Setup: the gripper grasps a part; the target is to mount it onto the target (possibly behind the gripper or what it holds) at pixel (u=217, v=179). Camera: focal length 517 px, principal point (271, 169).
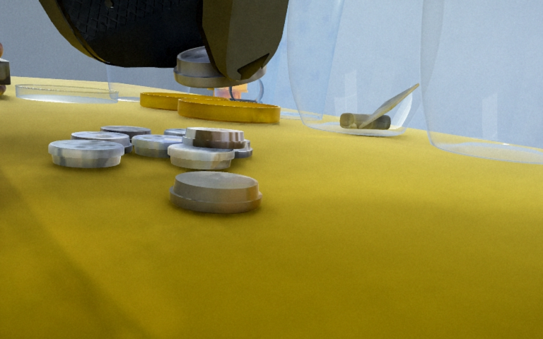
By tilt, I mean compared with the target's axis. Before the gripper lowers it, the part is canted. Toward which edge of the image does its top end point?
Left

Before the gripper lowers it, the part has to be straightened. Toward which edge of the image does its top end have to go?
Right

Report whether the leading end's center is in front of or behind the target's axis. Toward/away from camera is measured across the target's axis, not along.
Behind

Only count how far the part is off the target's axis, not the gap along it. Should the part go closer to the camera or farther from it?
Closer

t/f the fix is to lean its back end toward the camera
false

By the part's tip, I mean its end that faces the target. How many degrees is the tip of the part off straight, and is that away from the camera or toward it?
14.5°, away from the camera

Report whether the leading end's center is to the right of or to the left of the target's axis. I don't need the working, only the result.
Left
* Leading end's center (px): (221, 75)
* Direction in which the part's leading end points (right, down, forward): [0.06, 0.90, 0.42]
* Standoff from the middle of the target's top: 28.4 mm
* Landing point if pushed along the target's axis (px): (215, 174)
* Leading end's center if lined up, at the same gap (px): (223, 75)
